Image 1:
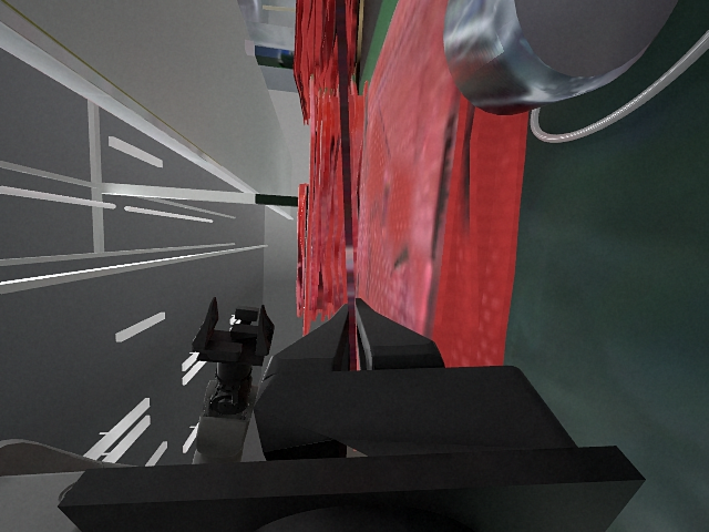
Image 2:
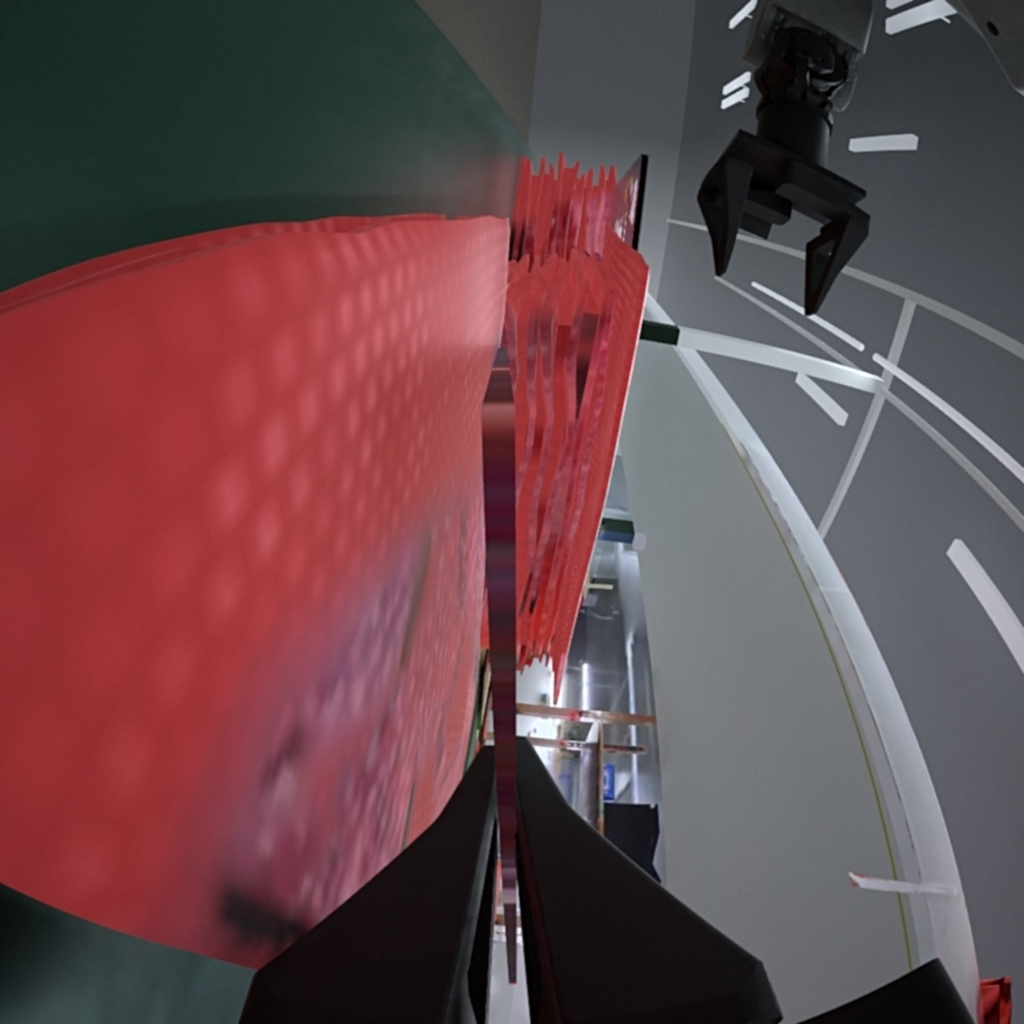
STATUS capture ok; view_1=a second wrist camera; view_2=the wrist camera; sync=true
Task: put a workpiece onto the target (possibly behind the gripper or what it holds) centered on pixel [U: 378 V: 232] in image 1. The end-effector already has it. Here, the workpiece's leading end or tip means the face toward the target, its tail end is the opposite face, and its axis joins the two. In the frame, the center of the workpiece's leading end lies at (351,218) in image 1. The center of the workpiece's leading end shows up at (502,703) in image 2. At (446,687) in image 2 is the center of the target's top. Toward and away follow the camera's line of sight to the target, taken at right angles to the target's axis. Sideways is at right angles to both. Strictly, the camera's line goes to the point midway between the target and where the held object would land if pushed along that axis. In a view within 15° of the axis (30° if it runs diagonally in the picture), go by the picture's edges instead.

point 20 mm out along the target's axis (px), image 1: (351,231)
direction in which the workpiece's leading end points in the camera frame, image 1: [1.00, -0.03, 0.01]
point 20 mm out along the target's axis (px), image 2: (502,695)
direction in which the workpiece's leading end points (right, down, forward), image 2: [-1.00, 0.01, -0.01]
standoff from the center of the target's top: 20.1 mm
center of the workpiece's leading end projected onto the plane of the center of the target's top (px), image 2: (448,695)
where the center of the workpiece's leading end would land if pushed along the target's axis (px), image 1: (378,220)
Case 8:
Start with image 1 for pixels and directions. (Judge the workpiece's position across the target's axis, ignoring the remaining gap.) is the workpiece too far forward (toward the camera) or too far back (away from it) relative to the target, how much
too far back, 2.7 mm
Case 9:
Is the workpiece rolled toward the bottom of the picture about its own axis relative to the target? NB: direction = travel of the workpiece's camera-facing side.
yes
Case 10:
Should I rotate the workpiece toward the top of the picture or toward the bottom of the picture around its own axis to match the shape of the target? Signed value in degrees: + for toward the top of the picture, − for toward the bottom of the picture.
11
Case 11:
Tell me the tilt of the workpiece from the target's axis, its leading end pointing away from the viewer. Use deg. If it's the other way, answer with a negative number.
-7
